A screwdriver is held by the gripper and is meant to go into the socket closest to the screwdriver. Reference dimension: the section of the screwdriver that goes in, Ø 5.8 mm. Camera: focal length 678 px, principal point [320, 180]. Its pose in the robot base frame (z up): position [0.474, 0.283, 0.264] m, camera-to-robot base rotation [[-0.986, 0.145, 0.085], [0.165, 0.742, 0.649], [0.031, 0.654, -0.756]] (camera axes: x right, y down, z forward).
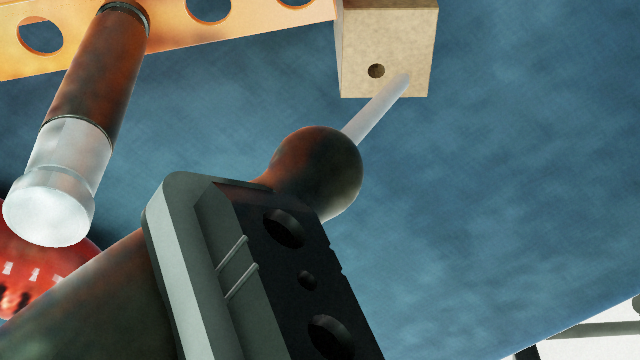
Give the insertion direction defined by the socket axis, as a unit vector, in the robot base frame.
[0.00, 0.00, -1.00]
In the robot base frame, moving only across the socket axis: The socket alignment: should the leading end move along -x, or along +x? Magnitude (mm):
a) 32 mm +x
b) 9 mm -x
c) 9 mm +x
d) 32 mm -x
c
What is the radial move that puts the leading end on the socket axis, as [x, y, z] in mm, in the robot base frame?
[9.3, 4.3, 0.0]
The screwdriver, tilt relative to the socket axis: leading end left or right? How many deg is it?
right, 17.1 degrees
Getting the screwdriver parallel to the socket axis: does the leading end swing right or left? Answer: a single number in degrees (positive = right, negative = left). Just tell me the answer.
-17.1
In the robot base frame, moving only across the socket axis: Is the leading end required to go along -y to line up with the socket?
no
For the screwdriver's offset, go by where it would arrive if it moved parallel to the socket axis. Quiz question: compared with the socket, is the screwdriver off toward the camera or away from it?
Toward it
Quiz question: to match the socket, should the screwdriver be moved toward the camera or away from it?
Away from it
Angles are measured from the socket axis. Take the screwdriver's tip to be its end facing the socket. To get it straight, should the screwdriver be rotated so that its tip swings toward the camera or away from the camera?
Toward the camera
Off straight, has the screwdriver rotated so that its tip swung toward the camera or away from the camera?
Away from the camera
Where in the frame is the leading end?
[405, 76]
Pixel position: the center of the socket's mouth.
[376, 70]
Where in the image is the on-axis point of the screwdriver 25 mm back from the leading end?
[386, 97]
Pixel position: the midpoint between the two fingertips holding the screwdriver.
[167, 303]
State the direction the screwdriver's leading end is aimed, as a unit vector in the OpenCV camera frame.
[0.34, -0.38, 0.86]
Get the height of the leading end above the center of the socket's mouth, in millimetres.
13 mm
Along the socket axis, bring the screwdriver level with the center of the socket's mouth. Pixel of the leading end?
[400, 56]
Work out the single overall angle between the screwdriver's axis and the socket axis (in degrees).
27.4 degrees
